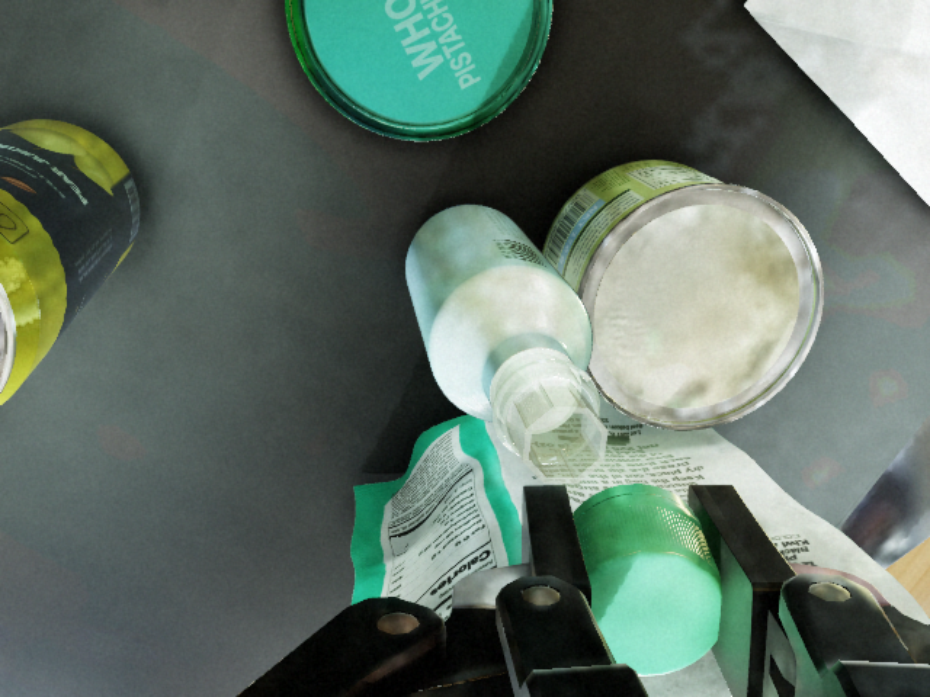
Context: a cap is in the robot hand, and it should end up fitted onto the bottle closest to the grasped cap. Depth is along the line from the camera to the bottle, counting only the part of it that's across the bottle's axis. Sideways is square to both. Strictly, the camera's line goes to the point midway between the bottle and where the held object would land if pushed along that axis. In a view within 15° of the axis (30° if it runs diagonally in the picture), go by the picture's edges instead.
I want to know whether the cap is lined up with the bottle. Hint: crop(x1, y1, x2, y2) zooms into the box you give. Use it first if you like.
crop(410, 287, 820, 697)
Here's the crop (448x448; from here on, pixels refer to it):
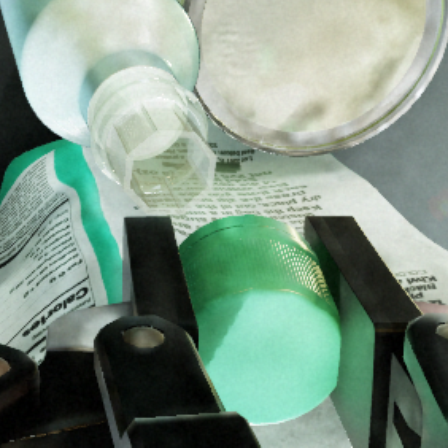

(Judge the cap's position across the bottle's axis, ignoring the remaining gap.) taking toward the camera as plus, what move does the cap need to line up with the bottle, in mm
-4.4 mm

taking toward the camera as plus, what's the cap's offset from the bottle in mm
+4.4 mm

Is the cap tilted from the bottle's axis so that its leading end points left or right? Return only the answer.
right
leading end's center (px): (242, 281)
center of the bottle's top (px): (170, 173)
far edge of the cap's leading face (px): (273, 338)
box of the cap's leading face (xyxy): [165, 213, 319, 345]
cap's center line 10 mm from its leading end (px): (252, 318)
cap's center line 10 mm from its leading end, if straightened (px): (261, 316)
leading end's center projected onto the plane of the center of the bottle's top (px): (169, 152)
